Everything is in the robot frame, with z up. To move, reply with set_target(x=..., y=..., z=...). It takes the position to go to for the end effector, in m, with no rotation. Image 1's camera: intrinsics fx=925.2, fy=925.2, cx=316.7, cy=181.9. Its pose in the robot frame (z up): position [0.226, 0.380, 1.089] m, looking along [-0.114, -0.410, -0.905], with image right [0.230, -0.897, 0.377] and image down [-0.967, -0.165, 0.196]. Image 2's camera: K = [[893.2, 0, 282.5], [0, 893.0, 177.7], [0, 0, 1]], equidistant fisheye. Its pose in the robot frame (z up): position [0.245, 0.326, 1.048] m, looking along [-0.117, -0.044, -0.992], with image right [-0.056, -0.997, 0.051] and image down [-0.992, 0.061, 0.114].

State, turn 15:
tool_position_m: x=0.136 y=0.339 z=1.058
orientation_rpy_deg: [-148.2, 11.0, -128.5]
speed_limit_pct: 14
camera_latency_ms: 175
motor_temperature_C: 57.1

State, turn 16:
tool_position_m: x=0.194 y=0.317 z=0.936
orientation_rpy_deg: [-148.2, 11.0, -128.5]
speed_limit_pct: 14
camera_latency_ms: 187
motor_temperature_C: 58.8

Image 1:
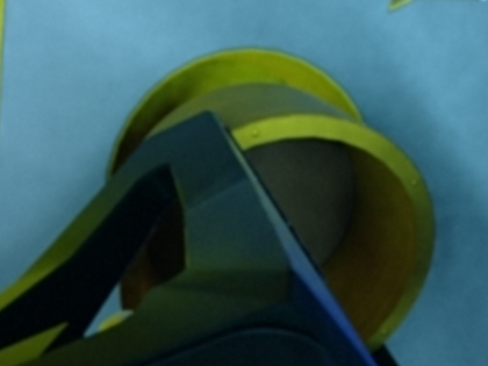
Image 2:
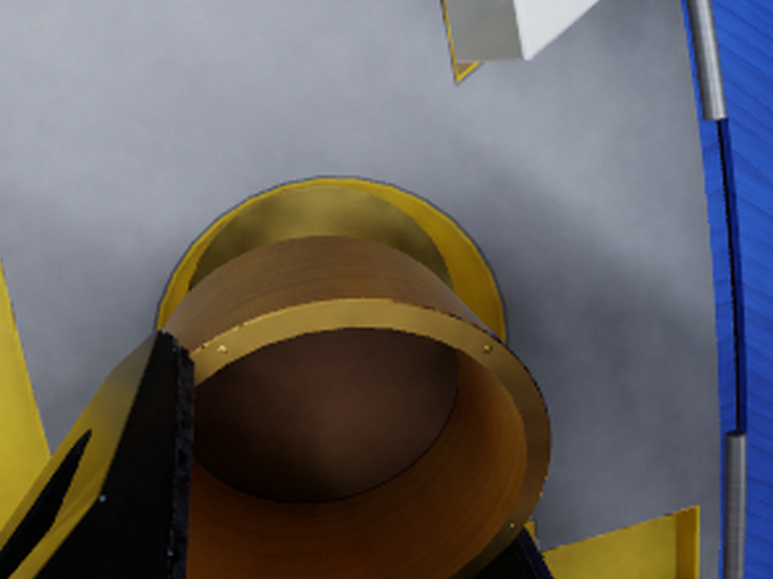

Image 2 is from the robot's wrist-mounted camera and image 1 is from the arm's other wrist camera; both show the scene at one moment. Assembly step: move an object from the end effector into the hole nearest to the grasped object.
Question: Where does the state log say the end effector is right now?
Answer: x=0.194 y=0.317 z=0.936
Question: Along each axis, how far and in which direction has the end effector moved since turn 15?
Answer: x=0.058 y=-0.022 z=-0.122
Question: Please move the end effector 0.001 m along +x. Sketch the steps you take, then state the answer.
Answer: Now at x=0.194 y=0.317 z=0.936
Move by x=0.001 y=0.000 z=0.000
x: 0.194 + 0.001 = 0.195
y: 0.317 + 0.000 = 0.317
z: 0.936 + 0.000 = 0.936
Answer: set_target(x=0.195, y=0.317, z=0.936)
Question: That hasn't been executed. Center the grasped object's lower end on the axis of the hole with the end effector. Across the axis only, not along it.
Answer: set_target(x=0.194, y=0.313, z=0.936)
